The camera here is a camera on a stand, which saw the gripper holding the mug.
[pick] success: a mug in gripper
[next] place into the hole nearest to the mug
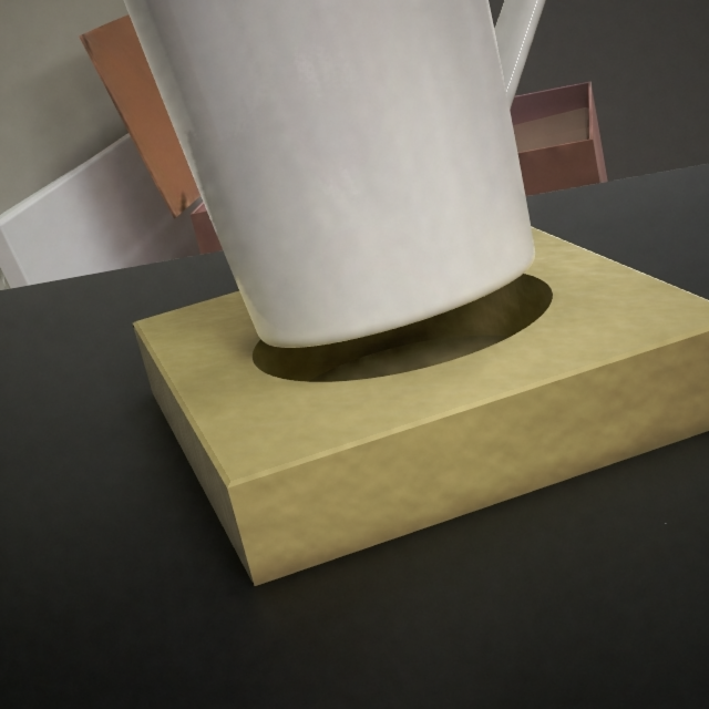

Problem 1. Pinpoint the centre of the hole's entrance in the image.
(400, 321)

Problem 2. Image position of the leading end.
(397, 298)

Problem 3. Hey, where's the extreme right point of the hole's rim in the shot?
(550, 288)

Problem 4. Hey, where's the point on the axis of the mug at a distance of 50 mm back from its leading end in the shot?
(336, 95)

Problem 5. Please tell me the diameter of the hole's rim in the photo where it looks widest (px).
305 px

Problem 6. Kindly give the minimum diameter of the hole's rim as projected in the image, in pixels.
92 px

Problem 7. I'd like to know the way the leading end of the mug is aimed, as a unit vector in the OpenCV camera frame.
[0.29, 0.93, 0.22]

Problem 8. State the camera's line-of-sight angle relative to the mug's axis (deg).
79°

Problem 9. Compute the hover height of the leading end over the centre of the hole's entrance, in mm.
5.4 mm

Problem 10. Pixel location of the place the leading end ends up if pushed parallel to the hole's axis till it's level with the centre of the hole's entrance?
(402, 319)

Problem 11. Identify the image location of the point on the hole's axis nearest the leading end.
(396, 300)

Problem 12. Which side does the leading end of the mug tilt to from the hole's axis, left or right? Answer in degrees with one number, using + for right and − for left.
4

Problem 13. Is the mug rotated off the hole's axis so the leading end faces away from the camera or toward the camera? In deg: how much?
Toward, 6°

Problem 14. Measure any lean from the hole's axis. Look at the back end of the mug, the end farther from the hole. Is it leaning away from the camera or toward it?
Away
